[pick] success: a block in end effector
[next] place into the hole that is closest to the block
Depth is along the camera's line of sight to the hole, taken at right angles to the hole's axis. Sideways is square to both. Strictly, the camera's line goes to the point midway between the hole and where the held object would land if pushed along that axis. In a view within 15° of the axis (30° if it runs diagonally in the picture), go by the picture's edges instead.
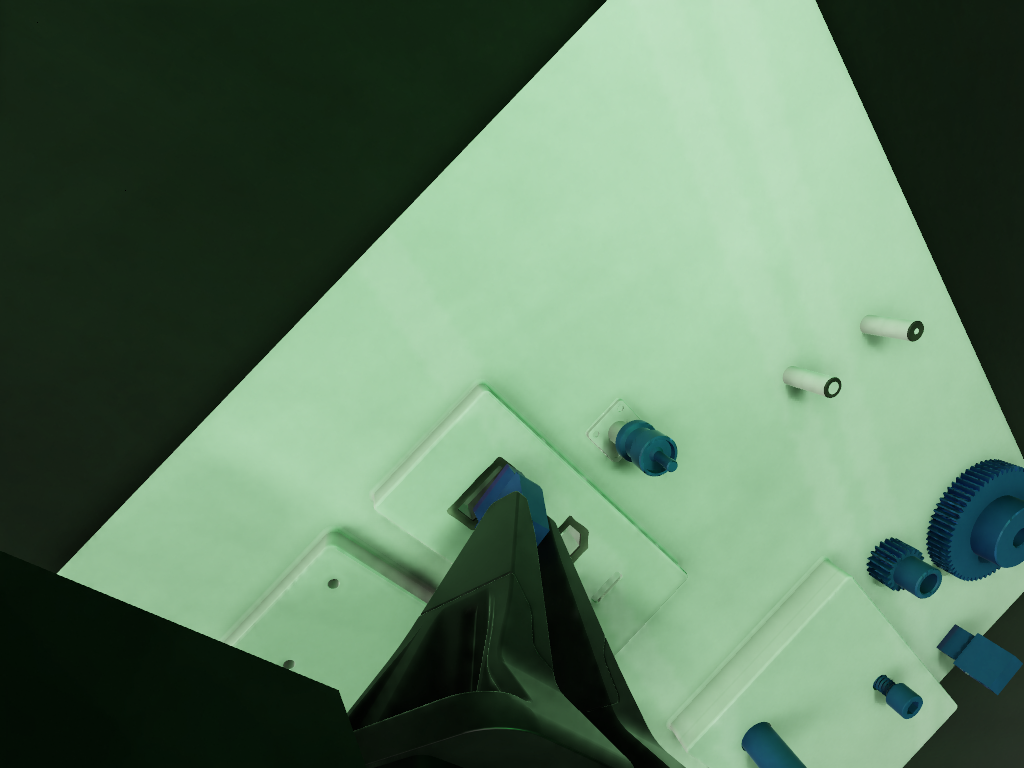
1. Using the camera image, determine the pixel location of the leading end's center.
(497, 490)

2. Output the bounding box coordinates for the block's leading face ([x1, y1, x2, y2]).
[472, 463, 522, 517]

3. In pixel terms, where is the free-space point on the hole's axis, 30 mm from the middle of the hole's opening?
(513, 546)

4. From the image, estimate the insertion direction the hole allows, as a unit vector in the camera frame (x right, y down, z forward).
[-0.28, -0.26, 0.92]

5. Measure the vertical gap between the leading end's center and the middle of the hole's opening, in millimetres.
1.8 mm

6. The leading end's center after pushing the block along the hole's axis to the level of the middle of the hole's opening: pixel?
(495, 488)

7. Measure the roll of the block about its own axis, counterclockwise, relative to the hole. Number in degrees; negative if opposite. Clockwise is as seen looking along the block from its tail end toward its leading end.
8.0

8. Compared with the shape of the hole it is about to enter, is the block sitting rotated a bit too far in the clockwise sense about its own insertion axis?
No

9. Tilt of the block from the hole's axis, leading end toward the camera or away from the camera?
toward

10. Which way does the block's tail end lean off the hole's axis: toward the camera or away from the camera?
away

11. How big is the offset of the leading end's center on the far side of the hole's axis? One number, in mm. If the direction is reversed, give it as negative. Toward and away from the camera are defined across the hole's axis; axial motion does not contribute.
-0.1

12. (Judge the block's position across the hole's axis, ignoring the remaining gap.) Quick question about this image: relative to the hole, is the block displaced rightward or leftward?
It's displaced rightward.

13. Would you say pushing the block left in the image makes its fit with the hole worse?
No

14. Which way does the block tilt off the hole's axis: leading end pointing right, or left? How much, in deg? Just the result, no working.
left, 1.4 deg

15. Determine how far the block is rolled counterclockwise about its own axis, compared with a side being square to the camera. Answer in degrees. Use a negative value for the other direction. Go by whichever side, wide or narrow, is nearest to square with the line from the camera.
24.6
